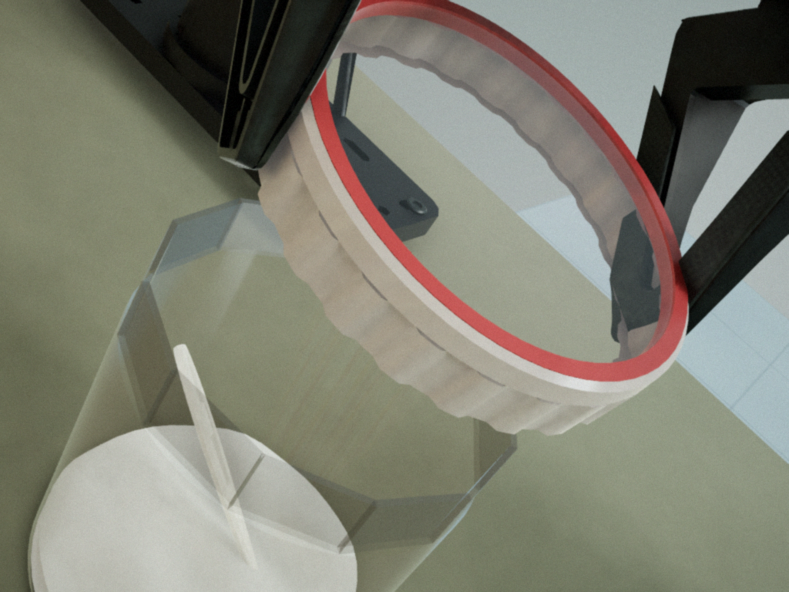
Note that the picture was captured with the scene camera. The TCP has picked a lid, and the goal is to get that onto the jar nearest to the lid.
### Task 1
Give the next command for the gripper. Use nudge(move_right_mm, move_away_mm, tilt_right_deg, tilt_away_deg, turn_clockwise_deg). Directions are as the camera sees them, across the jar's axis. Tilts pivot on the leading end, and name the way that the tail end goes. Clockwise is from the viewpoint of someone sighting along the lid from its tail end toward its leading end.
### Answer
nudge(-6.1, -10.2, -10, 9, 0)
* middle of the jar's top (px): (345, 334)
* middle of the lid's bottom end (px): (460, 221)
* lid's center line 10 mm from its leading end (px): (494, 188)
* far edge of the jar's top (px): (404, 251)
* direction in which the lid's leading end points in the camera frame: [-0.56, 0.52, 0.65]
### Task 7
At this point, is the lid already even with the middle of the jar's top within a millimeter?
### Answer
no
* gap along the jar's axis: 28.8 mm
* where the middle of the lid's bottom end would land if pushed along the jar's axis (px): (387, 327)
